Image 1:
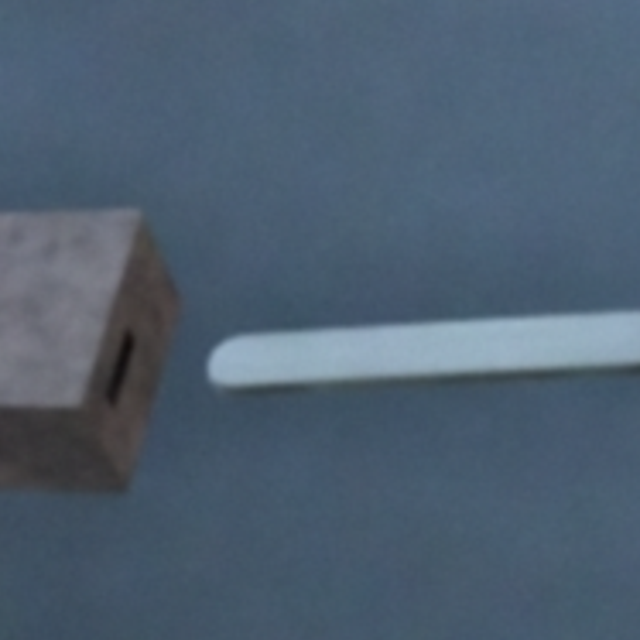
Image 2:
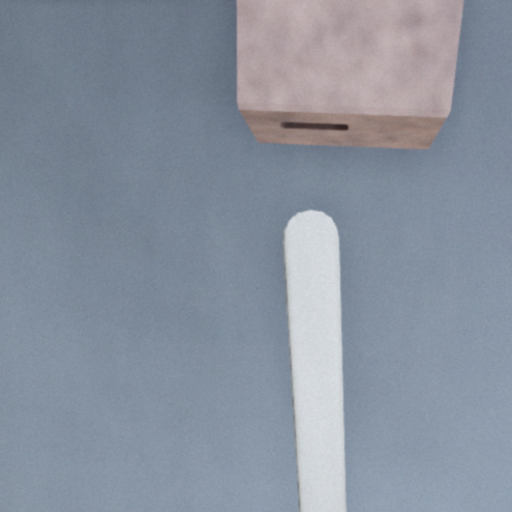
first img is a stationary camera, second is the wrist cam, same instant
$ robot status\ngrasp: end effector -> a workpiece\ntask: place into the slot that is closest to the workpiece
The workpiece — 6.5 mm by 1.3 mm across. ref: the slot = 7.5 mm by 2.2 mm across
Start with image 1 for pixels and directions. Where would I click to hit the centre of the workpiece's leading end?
x=209, y=367

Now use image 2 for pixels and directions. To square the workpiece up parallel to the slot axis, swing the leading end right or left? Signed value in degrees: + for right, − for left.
5

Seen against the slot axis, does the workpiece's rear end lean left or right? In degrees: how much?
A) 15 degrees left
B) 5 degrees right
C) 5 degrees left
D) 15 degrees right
B

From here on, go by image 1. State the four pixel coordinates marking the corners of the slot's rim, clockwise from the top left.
x=127, y=325, x=135, y=341, x=114, y=411, x=105, y=395

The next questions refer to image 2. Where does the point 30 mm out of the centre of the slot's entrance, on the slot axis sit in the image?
x=302, y=402

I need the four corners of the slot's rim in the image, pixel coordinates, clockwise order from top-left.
x=278, y=121, x=348, y=124, x=348, y=130, x=281, y=127

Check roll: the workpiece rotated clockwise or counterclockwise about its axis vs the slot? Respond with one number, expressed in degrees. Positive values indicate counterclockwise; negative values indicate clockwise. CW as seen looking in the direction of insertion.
-11

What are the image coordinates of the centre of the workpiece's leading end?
x=309, y=210

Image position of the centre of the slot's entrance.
x=314, y=126

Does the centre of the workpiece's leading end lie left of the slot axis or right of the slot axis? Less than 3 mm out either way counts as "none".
none

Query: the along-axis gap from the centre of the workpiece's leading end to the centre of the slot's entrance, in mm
8.1 mm

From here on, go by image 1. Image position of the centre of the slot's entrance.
x=120, y=368

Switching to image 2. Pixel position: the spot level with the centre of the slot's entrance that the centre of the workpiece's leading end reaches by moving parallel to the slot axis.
x=312, y=125

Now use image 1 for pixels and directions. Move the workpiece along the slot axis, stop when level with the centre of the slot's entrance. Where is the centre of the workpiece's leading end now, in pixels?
x=118, y=366

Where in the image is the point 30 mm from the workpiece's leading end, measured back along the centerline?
x=574, y=346

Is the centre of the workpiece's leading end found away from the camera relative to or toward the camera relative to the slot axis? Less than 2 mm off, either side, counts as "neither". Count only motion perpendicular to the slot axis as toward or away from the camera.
neither

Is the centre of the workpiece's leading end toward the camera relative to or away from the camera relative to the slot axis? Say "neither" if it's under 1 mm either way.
neither
